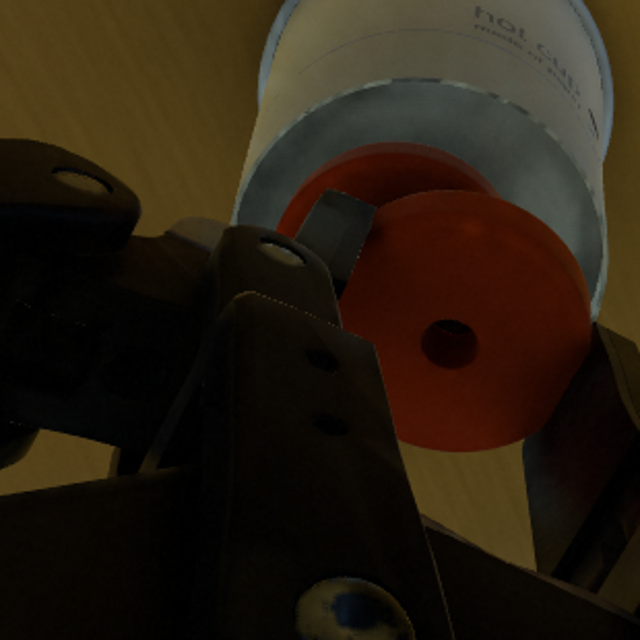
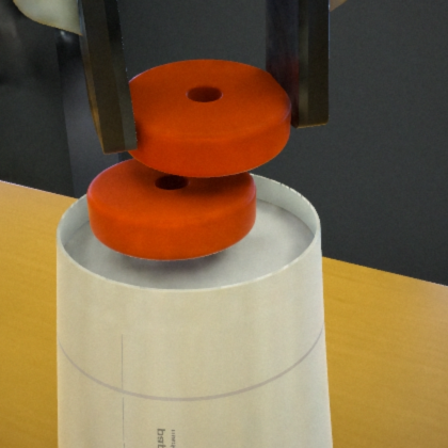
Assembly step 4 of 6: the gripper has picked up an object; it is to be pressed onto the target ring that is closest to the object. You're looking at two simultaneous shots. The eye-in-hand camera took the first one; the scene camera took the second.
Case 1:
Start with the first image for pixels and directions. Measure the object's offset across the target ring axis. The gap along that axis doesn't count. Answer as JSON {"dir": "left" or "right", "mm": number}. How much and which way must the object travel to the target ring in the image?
{"dir": "left", "mm": 9.4}
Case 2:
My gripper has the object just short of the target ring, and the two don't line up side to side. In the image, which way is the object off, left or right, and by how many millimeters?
Right, 9.4 mm
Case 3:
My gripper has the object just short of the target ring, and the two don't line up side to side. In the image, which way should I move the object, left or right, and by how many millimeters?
Left, 9.4 mm
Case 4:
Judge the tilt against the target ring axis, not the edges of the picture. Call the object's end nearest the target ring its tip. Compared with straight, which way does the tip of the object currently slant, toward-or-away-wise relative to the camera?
Toward the camera
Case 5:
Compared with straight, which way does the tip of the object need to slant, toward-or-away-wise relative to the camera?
Away from the camera
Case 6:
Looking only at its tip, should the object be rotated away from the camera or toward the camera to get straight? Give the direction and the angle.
Away from the camera, 8.2°
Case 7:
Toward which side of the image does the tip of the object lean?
Right
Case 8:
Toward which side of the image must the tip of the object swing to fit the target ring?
Left
